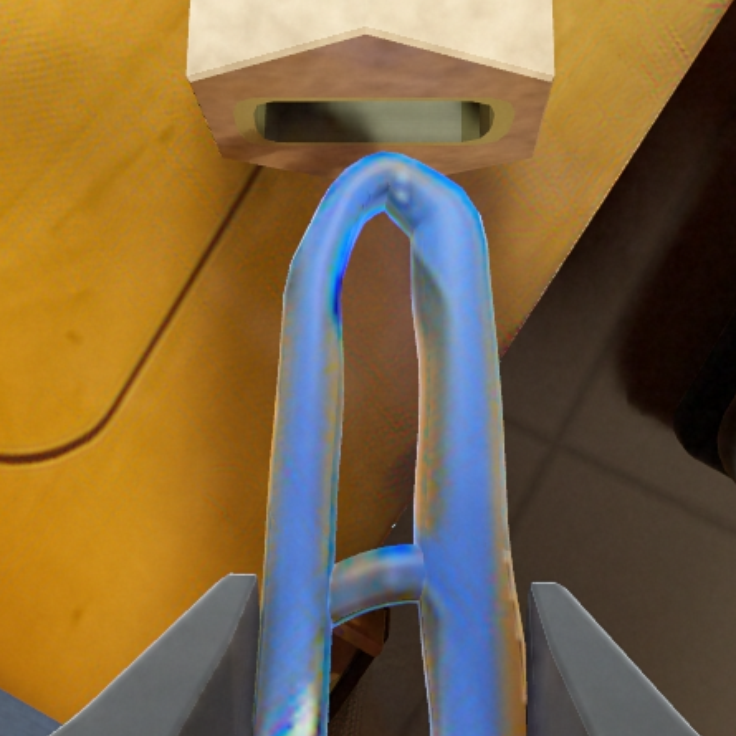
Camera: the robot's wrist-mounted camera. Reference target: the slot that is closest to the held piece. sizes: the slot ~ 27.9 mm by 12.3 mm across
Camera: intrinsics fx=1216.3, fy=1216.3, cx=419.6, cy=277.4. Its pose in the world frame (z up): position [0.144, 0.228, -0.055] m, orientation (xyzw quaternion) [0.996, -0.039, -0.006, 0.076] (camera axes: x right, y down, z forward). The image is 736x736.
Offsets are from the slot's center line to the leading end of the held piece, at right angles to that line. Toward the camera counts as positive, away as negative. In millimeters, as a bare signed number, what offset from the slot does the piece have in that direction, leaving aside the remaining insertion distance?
8.8

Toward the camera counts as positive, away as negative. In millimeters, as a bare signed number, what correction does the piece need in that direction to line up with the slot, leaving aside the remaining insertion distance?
-8.8

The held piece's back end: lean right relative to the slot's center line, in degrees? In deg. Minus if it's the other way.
-0.4

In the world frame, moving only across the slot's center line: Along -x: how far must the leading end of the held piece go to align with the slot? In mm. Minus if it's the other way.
2.3

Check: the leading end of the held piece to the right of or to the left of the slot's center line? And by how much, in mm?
1.7 mm right

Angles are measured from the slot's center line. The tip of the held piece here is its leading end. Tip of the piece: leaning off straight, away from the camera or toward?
Away

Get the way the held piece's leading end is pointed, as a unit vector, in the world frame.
[0.07, 0.88, -0.47]

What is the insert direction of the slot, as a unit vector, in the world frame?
[0.07, 0.91, -0.41]
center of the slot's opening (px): (374, 122)
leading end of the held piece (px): (389, 160)
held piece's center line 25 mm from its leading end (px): (386, 386)
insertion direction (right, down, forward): [0.00, -0.96, 0.27]
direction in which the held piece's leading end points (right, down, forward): [0.00, -0.94, 0.33]
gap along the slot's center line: 8.1 mm
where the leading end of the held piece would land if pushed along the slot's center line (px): (389, 91)
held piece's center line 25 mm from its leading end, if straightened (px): (387, 389)
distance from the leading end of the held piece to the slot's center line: 9.0 mm
